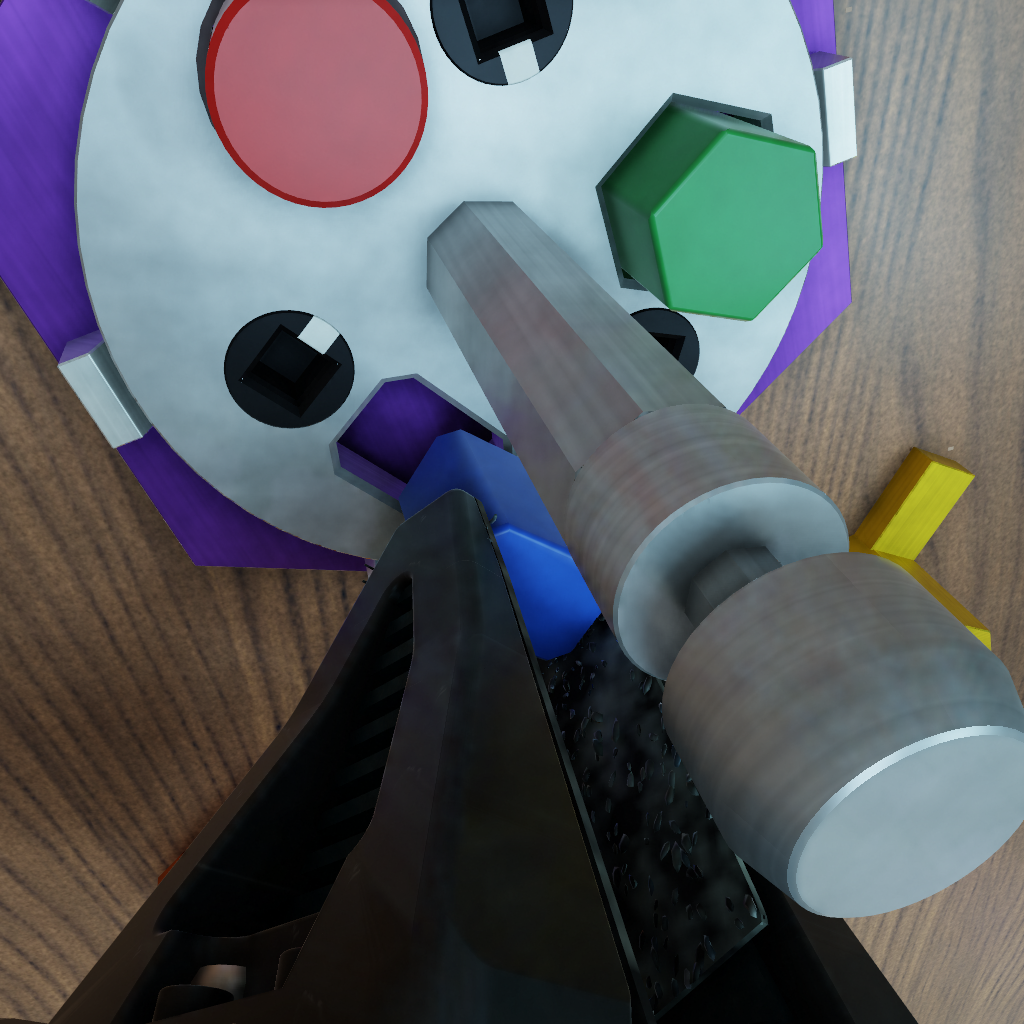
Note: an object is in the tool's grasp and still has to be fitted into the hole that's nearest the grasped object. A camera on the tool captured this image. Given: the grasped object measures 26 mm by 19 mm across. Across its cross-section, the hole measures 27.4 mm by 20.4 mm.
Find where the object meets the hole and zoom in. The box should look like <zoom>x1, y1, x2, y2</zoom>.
<zoom>170, 310, 610, 750</zoom>
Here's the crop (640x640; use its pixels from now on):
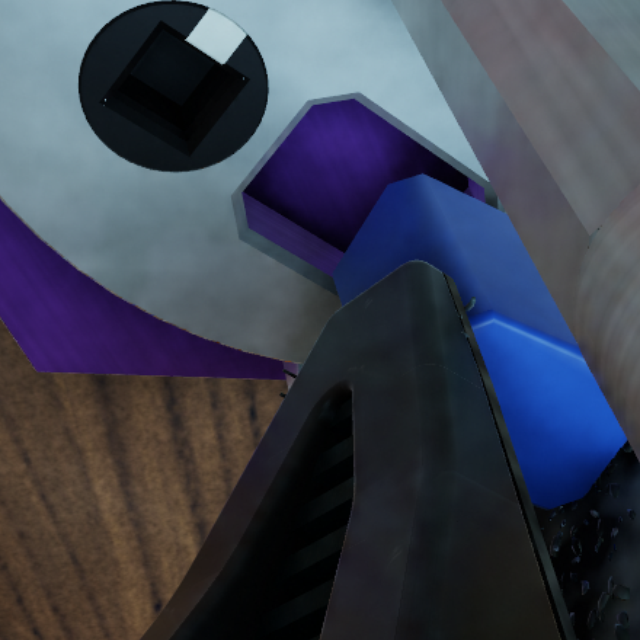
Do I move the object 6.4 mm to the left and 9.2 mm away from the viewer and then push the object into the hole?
Not yet. That move goes the wrong way. Roll the object 8° clockwise, as seen from its back end. Shift the object 6.4 mm to the left and 9.2 mm toward the viewer. Then guide it straight in.
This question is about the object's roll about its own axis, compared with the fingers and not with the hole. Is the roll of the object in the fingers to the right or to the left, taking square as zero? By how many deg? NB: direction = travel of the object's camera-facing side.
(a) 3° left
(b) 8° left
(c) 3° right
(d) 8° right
b
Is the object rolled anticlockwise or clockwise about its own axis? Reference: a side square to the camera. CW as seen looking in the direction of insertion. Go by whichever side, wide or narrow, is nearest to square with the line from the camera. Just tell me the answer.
Anticlockwise
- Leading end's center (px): (448, 266)
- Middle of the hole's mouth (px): (370, 212)
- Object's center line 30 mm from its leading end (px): (518, 409)
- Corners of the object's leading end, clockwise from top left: (399, 159), (574, 243), (492, 361), (317, 289)
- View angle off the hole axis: 30°
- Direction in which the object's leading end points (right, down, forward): [-0.27, -0.51, 0.82]
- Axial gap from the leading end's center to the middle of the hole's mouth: 3.1 mm
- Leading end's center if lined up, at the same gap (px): (374, 225)
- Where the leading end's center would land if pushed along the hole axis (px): (443, 253)
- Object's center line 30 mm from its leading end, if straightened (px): (514, 415)
